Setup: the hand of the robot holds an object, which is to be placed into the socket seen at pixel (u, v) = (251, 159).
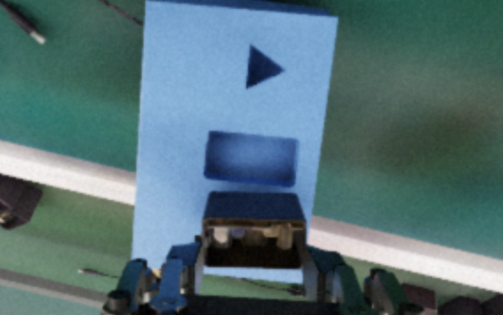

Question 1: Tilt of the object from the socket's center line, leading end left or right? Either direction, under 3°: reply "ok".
ok

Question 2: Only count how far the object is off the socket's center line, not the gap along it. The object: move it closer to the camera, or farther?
Closer

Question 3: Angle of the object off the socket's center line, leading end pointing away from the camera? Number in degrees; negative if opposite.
-2.1

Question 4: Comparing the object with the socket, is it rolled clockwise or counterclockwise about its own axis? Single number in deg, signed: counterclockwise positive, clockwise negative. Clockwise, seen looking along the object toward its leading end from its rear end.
4.6

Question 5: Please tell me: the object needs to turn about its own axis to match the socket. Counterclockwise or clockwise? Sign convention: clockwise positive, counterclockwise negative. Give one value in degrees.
4.6

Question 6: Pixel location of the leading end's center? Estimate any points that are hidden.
(252, 213)

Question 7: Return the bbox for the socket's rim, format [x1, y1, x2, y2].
[203, 130, 300, 187]

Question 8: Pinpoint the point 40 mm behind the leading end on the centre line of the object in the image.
(253, 244)

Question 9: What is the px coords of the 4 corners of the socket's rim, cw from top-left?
(207, 130), (300, 139), (294, 187), (203, 178)

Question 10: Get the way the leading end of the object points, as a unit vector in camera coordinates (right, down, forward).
[0.05, -0.23, 0.97]

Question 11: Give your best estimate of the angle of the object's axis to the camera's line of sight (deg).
20.8°

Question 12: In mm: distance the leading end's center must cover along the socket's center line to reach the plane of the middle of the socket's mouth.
Can't tell exactly from nearly end-on: probably 0 to 20 mm. A side view would settle it.

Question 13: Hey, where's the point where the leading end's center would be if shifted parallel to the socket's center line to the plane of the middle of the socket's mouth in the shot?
(252, 211)

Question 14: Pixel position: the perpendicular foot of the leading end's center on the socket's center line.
(251, 160)

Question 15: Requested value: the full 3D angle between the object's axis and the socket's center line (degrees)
2.2°
